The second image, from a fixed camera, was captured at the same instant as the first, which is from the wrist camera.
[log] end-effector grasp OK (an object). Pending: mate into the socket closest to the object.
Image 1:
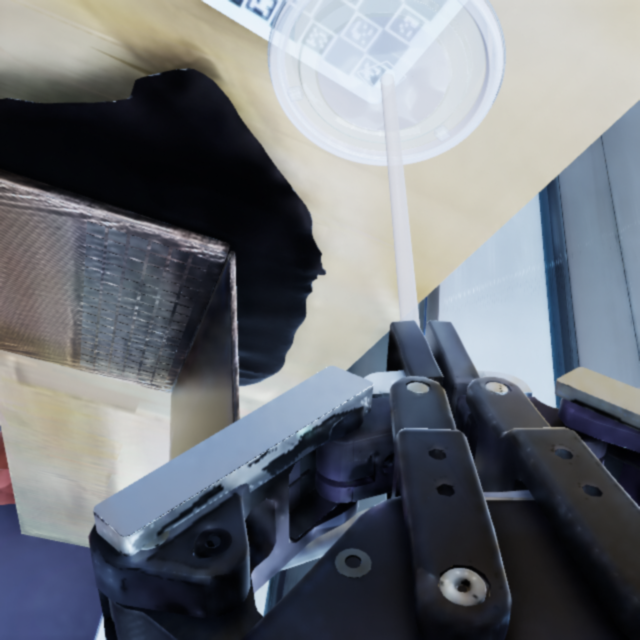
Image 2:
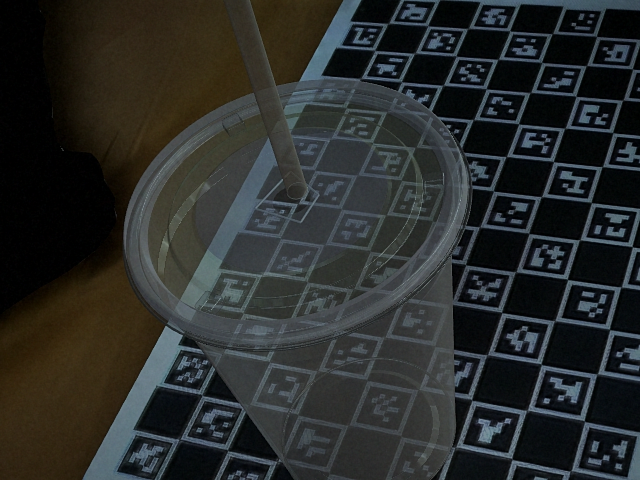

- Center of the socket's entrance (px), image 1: (379, 80)
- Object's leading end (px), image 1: (387, 79)
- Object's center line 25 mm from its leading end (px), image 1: (390, 118)
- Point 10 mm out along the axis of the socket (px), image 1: (377, 94)
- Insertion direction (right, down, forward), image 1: [0.13, -0.84, 0.53]
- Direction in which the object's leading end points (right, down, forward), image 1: [0.00, -0.84, 0.54]
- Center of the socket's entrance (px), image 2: (286, 196)
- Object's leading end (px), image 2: (297, 191)
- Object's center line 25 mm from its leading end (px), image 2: (279, 134)
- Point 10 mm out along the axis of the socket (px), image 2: (278, 172)
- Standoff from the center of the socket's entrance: 4 mm
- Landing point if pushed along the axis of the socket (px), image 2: (300, 201)
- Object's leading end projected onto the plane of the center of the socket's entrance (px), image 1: (387, 73)
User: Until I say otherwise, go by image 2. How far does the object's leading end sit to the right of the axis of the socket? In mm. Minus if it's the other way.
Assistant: +3
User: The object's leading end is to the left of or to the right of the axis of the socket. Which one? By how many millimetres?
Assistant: 3 mm right
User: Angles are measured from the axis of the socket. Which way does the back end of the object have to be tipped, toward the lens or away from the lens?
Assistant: Away from the lens
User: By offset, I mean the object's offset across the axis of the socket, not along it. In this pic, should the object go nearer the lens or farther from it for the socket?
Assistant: Farther
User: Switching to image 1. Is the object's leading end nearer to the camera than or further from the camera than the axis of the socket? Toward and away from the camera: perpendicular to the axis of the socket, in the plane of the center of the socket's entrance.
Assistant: Nearer
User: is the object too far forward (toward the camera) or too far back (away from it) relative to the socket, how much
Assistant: too far forward, 4 mm
